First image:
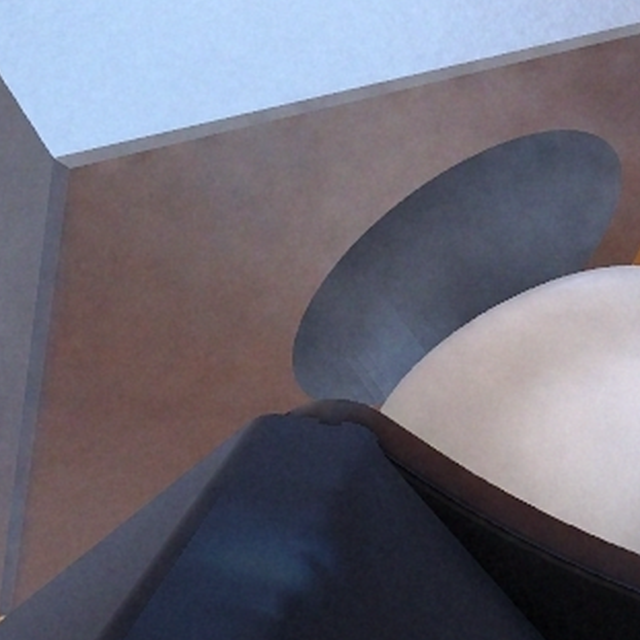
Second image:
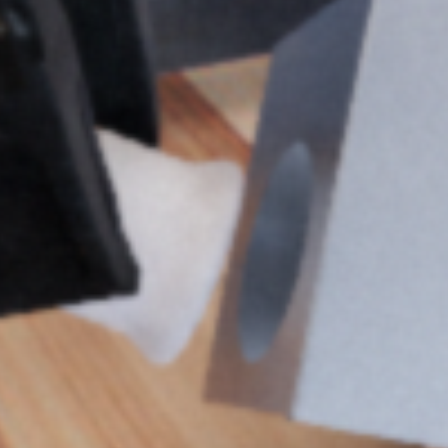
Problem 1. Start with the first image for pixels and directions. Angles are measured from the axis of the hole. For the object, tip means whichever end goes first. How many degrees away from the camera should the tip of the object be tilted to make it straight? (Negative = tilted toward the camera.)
-5.0°
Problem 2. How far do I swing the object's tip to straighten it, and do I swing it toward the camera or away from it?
5.0°, toward the camera
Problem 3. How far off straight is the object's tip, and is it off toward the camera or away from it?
5.0°, away from the camera
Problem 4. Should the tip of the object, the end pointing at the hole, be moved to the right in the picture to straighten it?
No
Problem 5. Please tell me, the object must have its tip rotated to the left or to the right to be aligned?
To the left.
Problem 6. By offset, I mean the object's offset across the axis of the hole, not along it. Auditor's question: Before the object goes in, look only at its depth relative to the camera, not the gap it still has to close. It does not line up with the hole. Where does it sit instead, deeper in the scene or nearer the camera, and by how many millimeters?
Deeper in the scene, 6.8 mm
